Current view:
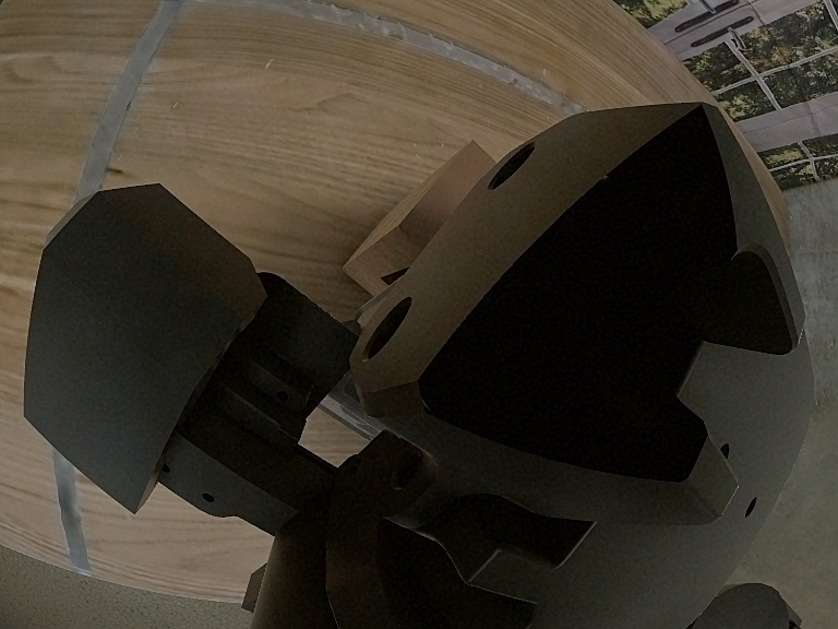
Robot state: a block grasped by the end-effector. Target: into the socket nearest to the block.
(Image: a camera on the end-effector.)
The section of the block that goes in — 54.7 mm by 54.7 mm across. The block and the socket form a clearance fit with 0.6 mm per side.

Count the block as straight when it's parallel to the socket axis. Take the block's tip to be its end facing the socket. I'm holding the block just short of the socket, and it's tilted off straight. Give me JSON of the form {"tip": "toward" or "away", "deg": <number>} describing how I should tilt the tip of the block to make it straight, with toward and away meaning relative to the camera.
{"tip": "toward", "deg": 13}
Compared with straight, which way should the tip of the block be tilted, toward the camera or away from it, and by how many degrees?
Toward the camera, 13°
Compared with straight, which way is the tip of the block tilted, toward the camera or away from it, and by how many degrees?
Away from the camera, 13°
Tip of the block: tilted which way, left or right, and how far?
5° to the left
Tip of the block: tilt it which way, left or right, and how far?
5° to the right
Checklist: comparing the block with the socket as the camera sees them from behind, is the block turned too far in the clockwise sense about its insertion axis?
No
